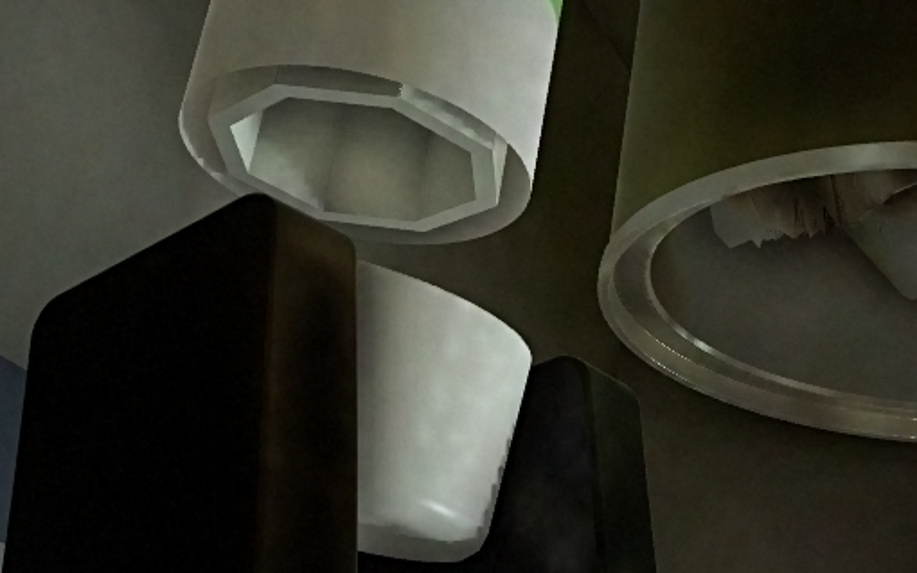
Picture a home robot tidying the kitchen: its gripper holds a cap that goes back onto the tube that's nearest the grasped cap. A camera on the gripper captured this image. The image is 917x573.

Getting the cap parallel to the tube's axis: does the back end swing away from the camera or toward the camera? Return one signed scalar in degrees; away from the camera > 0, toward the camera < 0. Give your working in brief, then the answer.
If it were straight, the cap would be seen about 69° from end-on
It's seen about 75° from end-on
Its back end leans 75 - 69 = 6° away from the camera, so its leading end points toward the camera
=> -6

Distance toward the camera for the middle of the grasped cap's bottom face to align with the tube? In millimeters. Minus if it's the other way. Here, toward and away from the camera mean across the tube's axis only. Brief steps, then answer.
Leading end at (356, 312), tube at (354, 163)
Gap along the axis ≈ 7.6 mm
Pushed straight on, it lands at (376, 209)
Its miss has a component of 40.6 px away from the camera
Scale that way ≈ 6.56 px/mm
Offset = 40.6 / 6.56 = 6.2 mm
=> +6.2

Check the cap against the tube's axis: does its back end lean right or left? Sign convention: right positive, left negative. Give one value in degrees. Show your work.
Leading end at (356, 312)
10 mm back along its center line: (315, 456)
If it were straight, that would be at (327, 455)
The difference has a component of 11.8 px left
At about 15.63 px/mm, that's 11.8 / 15.63 = 0.8 mm
Its back end leans asin(0.8 / 10) = 5° that way, so its leading end points right
=> -5

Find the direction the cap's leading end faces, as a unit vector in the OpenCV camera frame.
[0.25, -0.92, 0.30]
